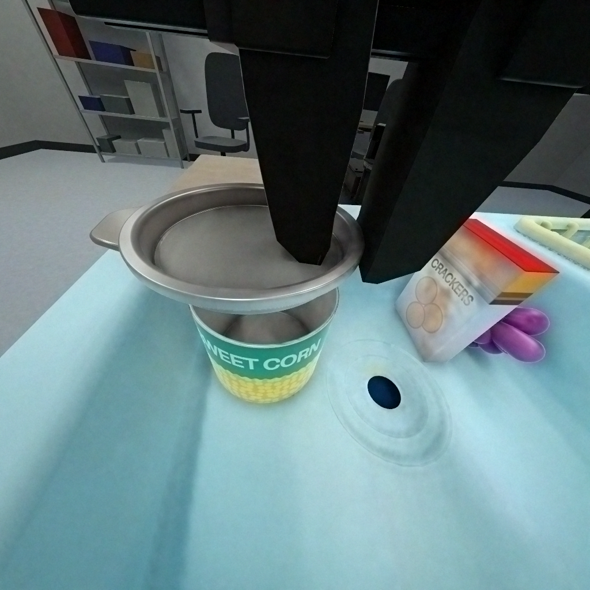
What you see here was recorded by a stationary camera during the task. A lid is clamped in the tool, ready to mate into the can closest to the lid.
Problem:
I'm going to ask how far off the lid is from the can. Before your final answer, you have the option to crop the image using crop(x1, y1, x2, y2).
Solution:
crop(60, 110, 380, 430)
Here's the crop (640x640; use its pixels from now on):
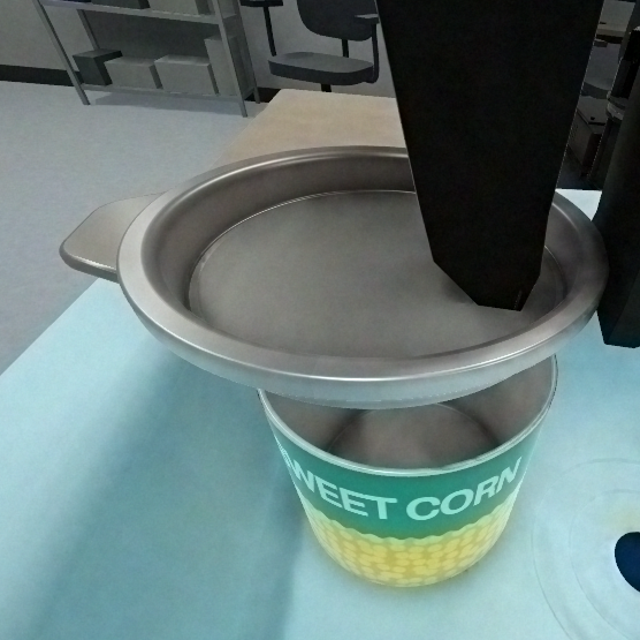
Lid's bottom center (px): [390, 273]
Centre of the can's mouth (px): [414, 345]
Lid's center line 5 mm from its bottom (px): [388, 243]
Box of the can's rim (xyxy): [262, 270, 551, 468]
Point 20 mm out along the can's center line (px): [414, 257]
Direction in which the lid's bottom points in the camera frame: [-0.09, 0.70, 0.71]
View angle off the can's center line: 48°
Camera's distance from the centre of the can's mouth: 8.3 cm
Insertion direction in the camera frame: [-0.10, 0.71, 0.70]
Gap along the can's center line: 21 mm
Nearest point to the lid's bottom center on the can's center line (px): [414, 251]
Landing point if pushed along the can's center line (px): [394, 370]

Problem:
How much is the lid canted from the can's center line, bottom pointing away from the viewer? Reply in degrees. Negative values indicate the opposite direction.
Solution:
0

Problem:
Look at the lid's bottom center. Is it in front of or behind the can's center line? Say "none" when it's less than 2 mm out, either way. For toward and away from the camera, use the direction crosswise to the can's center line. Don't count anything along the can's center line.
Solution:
In front

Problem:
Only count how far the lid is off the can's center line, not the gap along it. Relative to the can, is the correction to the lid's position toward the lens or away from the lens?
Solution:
Away from the lens

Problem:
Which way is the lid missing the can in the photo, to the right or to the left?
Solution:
It's missing it to the left.

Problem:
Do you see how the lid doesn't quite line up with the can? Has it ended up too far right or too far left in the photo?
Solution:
It's ended up too far left.
